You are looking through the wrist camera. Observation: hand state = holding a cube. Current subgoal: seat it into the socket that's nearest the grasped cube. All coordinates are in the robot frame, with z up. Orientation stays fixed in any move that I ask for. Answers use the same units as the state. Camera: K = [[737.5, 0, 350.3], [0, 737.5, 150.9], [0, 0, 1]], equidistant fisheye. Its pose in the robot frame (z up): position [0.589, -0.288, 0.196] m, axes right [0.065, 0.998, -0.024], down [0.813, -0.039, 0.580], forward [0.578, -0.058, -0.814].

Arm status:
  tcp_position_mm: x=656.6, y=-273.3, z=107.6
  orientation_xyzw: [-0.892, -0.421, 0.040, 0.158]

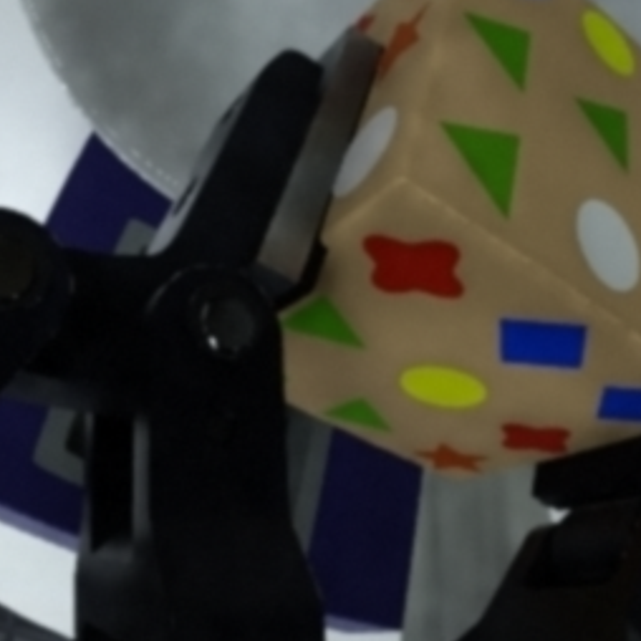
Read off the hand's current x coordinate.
656.6

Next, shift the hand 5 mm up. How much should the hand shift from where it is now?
x=0.0, y=0.0, z=5.0

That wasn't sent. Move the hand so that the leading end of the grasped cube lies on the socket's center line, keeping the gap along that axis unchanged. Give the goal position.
x=656.3, y=-273.7, z=107.6
